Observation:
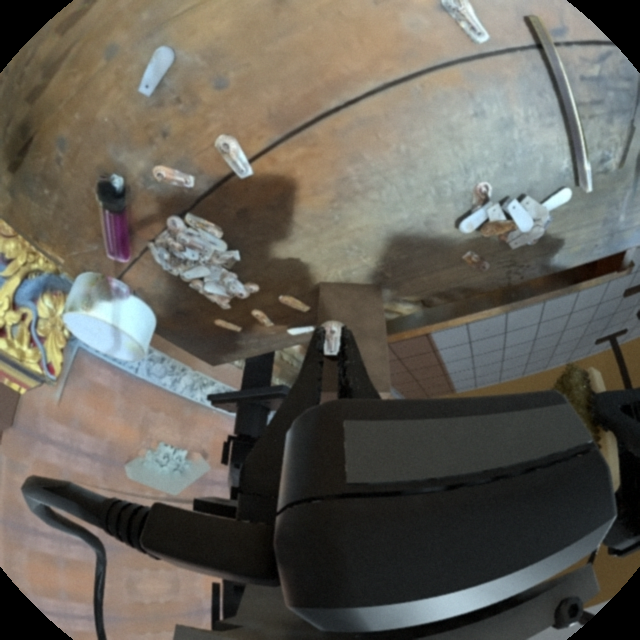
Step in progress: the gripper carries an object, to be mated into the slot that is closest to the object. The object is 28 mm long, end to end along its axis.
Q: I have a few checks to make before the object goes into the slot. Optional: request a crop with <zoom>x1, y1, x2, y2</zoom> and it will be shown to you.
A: <zoom>270, 280, 390, 400</zoom>
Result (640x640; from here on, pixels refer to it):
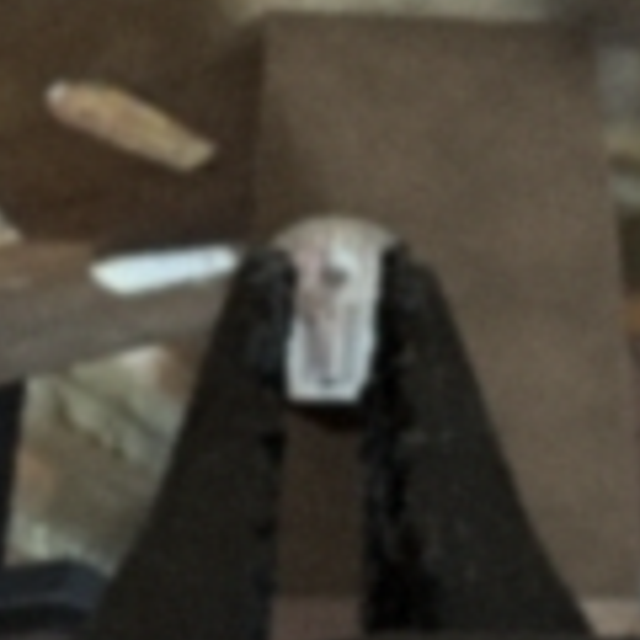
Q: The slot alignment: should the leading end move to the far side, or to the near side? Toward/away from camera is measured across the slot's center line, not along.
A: far side
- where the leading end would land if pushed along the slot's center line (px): (314, 485)
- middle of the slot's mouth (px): (342, 415)
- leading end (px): (324, 395)
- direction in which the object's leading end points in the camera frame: [-0.01, 0.63, 0.78]
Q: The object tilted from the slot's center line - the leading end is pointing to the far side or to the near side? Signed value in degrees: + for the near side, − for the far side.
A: 6.6
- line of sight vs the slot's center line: 24.8°
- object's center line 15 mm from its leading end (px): (330, 310)
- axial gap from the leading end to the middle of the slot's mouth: 24.4 mm
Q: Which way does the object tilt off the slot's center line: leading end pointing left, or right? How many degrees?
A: 1.0° right
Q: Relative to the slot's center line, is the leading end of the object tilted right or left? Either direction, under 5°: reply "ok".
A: ok
